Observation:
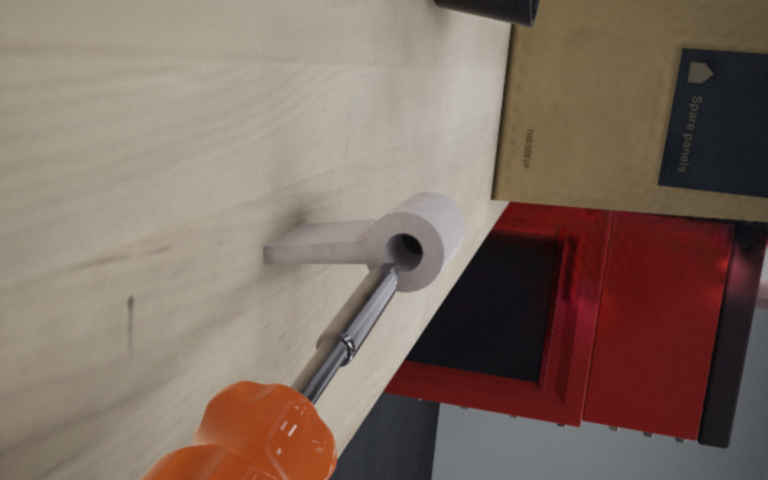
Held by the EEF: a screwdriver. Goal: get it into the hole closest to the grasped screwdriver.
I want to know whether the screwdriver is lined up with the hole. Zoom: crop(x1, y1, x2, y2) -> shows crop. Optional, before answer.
crop(340, 210, 450, 320)
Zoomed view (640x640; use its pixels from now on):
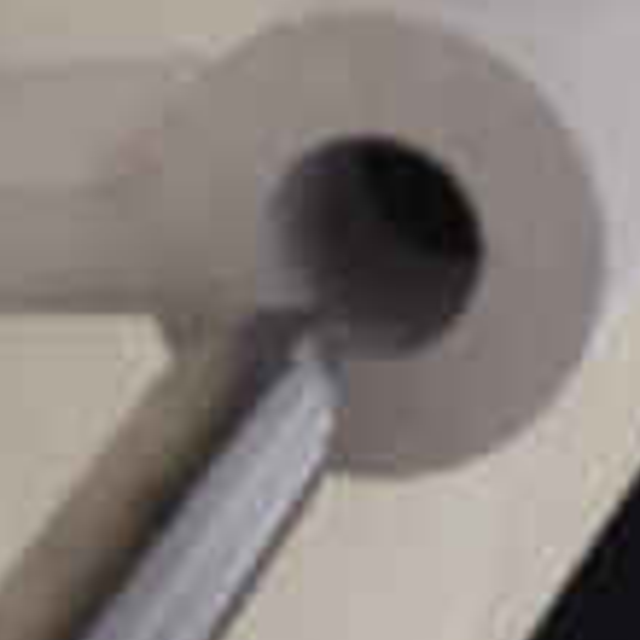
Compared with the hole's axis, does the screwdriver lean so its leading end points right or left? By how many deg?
Right, 1°
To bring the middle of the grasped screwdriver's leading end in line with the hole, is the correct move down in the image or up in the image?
Up
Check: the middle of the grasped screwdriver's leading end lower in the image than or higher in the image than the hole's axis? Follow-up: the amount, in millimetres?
Lower, 3.6 mm
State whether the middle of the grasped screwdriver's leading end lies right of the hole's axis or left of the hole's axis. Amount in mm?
Left, 2.2 mm
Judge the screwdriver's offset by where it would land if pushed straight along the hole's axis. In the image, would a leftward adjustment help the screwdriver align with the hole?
No
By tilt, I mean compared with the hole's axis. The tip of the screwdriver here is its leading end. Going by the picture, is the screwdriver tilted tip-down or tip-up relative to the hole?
tip-up
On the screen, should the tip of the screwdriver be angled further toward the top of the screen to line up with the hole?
No
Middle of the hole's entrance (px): [369, 248]
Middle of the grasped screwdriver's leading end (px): [313, 326]
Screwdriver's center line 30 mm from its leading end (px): [162, 537]
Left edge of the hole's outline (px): [257, 242]
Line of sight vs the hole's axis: 17°
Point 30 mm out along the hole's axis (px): [239, 373]
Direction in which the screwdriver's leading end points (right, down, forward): [0.25, -0.31, 0.92]
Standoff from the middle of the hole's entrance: 4.0 mm
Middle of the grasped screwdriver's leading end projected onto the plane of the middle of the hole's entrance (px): [329, 310]
